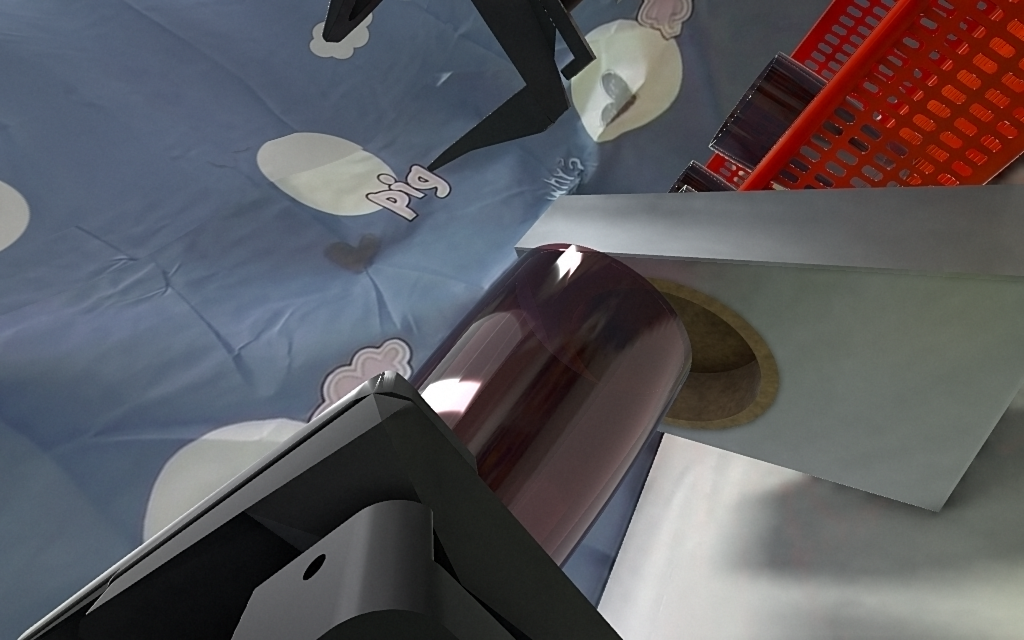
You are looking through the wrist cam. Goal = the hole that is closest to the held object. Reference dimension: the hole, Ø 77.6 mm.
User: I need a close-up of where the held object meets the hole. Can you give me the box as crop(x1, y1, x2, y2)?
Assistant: crop(370, 20, 990, 640)
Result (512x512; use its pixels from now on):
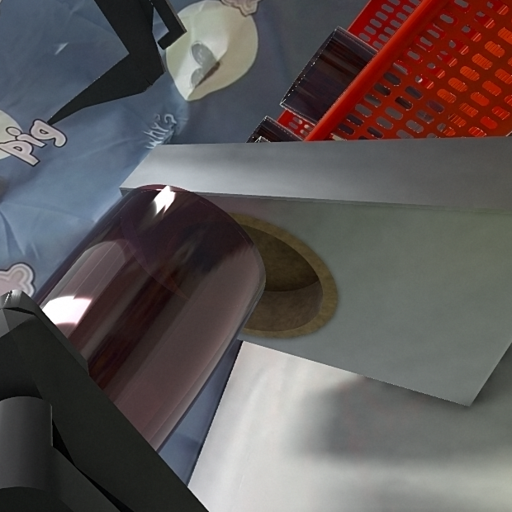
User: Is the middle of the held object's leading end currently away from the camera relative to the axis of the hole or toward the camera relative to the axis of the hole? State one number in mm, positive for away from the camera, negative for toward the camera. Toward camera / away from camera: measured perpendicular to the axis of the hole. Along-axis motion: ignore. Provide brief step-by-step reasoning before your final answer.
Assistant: Leading end at (183, 253), hole at (235, 281)
Gap along the axis ≈ 13.2 mm
Pushed straight in, it lands at (194, 235)
Its miss has a component of 23.2 px toward the camera
Scale that way ≈ 1.3 px/mm
Offset = 23.2 / 1.3 = 17.8 mm
Answer: -17.8
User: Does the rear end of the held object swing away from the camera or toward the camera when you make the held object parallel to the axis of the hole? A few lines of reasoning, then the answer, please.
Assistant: If it were straight, the held object would be seen about 52° from end-on
It's seen about 55° from end-on
Its rear end leans 55 - 52 = 3° away from the camera, so its leading end points toward the camera
Answer: toward
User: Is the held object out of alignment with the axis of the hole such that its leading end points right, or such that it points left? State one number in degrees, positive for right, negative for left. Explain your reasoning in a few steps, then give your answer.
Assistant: Leading end at (183, 253)
50 mm back along its center line: (120, 335)
If it were straight, that would be at (130, 340)
The difference has a component of 12.1 px left
At about 2.56 px/mm, that's 12.1 / 2.56 = 4.7 mm
Its rear end leans asin(4.7 / 50) = 5° that way, so its leading end points right
Answer: +5
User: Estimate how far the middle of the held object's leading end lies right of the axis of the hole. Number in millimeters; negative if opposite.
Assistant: -27.9
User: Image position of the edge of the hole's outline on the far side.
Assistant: (213, 315)
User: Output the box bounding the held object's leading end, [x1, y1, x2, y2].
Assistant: [116, 183, 265, 311]
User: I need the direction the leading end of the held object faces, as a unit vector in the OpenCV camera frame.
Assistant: [0.59, -0.64, 0.49]
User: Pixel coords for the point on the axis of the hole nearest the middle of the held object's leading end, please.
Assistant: (226, 301)
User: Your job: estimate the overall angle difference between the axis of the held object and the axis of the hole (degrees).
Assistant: 6°
